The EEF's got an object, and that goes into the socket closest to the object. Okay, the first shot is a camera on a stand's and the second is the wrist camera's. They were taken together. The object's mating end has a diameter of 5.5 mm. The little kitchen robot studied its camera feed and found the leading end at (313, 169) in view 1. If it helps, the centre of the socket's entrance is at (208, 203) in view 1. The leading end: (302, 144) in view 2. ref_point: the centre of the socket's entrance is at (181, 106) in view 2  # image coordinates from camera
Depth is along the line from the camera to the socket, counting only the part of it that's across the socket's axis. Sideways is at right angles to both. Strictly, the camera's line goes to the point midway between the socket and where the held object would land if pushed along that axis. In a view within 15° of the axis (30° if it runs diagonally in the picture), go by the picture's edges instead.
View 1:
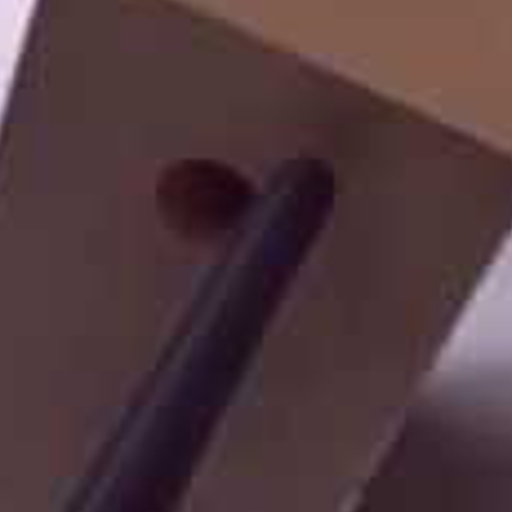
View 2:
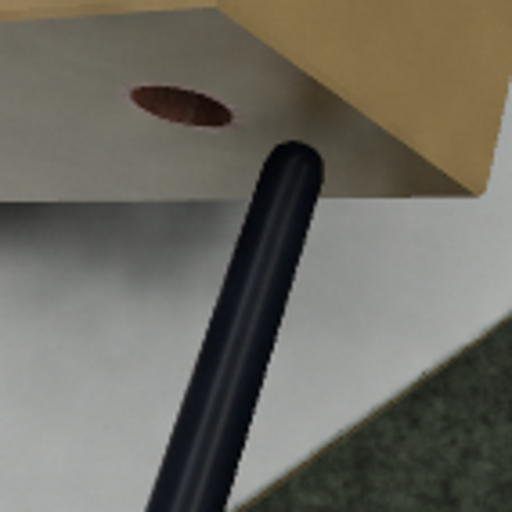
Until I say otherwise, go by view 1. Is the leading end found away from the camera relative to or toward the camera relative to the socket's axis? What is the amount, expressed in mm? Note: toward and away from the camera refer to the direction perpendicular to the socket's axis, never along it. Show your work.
View 1: leading end at (313, 169), socket at (208, 203)
View 2: leading end at (302, 144), socket at (181, 106)
Let g be the gap along the axis, d the offset away from view 1's camera, and s the offset to the right in view 1
s ≈ 4.9 mm
In view 1 it looks -5.0 mm out along the axis: 0.66 g + 0.75 d - 0.02 s = -5.0
In view 2 it looks 0.6 mm out along the axis: 0.95 g + 0.19 d + 0.25 s = 0.6
Solving: g = 0.8 mm, d = -7.2 mm
Final answer: Toward, 7.2 mm
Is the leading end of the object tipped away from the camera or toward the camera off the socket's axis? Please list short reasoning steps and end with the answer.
If it were straight, the object would be seen about 39° from end-on
It's seen about 43° from end-on
Its rear end leans 43 - 39 = 4° away from the camera, so its leading end points toward the camera
Final answer: Toward
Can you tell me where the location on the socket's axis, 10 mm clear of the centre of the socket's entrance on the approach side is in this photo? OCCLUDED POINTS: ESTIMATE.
(155, 296)
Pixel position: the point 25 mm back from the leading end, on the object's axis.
(155, 454)
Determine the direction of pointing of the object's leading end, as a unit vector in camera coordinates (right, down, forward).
[0.38, -0.61, 0.70]
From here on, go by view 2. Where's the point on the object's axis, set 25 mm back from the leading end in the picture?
(193, 484)
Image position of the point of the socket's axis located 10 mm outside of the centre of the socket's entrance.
(149, 243)
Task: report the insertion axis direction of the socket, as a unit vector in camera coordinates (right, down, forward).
[0.22, -0.97, 0.12]
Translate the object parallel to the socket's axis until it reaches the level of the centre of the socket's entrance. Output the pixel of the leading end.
(304, 133)
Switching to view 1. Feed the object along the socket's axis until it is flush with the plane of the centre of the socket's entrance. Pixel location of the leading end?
(316, 162)
